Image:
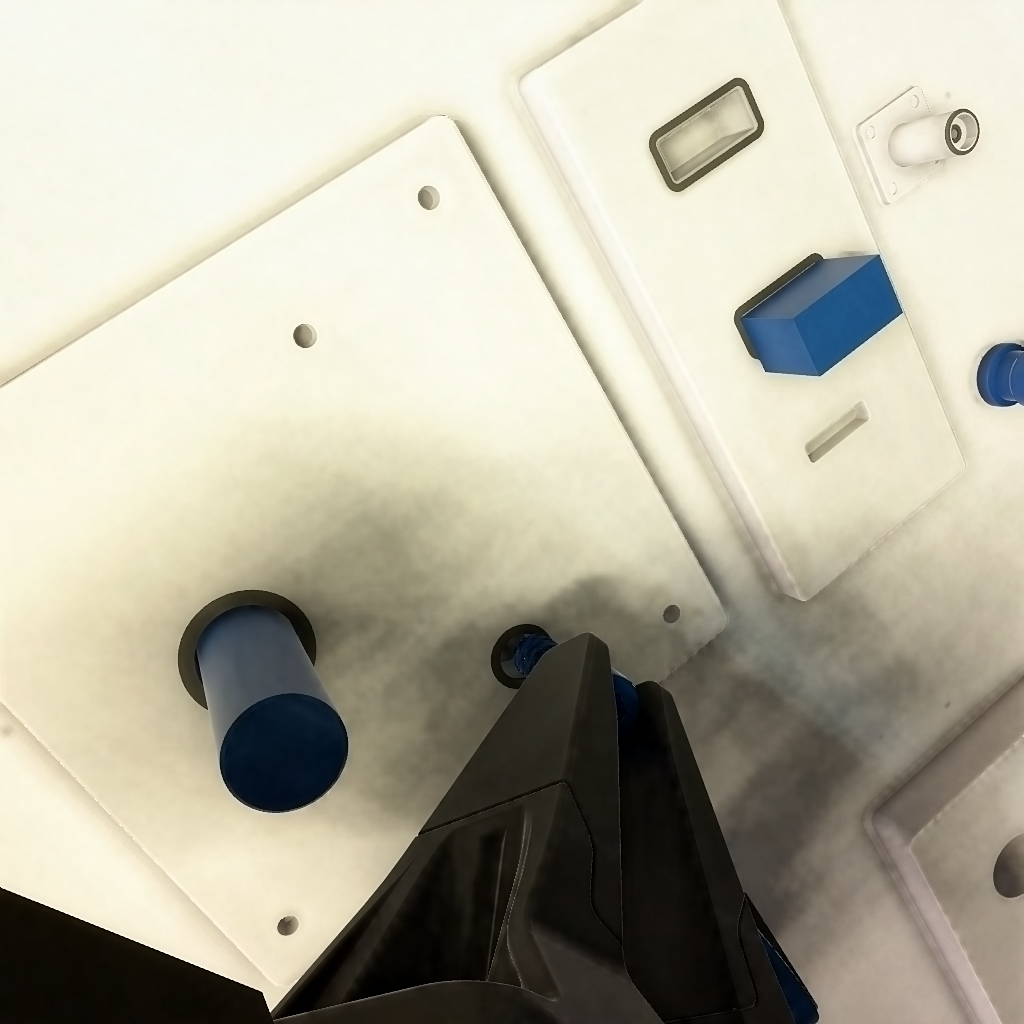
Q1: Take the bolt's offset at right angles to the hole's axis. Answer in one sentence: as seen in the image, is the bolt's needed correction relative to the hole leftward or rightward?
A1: Its needed correction is leftward.
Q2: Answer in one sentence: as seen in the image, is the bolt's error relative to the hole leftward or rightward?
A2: Its error is rightward.
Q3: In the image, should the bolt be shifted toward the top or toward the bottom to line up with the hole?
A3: Toward the bottom
